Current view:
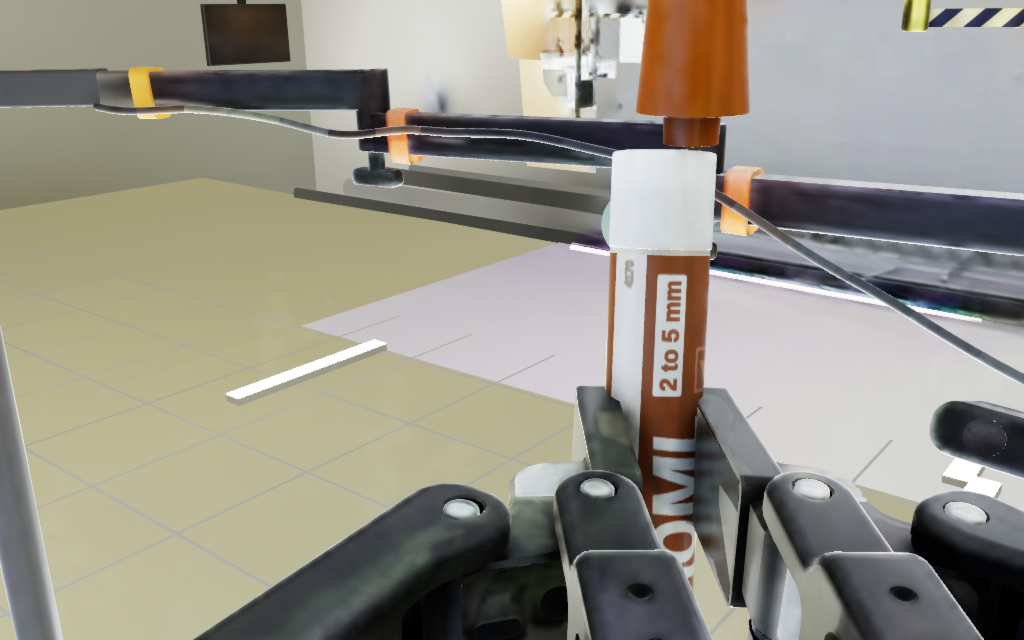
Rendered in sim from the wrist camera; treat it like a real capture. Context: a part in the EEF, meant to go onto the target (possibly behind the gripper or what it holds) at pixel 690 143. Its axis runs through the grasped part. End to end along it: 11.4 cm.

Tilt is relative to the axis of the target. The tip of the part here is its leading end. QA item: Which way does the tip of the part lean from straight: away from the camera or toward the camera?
The tip leans 12° away from the camera.
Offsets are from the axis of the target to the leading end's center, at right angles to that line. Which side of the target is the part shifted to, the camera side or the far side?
The far side, 4 mm.
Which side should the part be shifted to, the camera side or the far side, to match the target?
The camera side, 4 mm.
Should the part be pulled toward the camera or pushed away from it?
pulled
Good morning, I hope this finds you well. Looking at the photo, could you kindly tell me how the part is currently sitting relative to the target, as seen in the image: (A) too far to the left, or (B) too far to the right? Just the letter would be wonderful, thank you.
A
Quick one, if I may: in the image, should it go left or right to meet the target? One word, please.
right
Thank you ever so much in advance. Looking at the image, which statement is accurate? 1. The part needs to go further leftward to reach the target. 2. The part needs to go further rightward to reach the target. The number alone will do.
2
